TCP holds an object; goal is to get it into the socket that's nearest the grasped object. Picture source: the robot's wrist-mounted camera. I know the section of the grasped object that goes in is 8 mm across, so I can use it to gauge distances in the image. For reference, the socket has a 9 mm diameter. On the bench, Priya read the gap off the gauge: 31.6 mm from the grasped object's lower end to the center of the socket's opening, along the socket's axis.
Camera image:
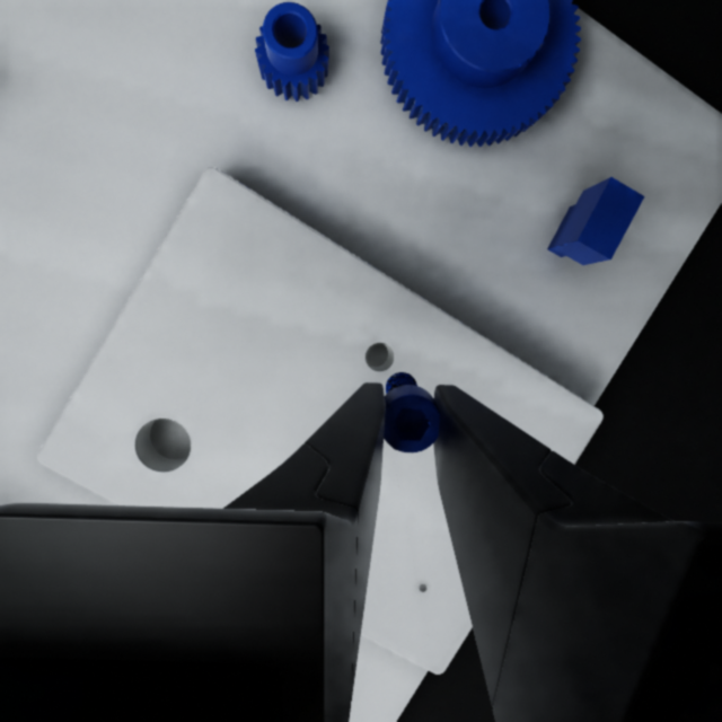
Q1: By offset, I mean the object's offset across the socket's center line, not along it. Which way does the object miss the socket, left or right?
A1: right

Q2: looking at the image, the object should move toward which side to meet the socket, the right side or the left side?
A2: the left side

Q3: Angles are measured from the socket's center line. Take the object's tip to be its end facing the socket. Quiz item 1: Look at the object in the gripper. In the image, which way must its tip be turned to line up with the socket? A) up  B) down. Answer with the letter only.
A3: B

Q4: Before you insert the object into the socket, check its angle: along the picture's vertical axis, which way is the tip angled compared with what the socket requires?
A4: Up

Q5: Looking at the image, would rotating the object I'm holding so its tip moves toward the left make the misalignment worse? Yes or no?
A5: No

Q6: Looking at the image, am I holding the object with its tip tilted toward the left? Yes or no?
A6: No

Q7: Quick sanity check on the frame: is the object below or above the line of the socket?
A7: Below

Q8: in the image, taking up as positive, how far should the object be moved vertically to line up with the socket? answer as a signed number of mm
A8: +5.3 mm
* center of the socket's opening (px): (380, 356)
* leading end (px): (401, 386)
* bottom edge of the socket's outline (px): (380, 371)
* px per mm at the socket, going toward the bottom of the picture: 3.1
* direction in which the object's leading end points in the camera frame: [0.01, -0.22, 0.98]
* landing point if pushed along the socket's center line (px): (385, 373)
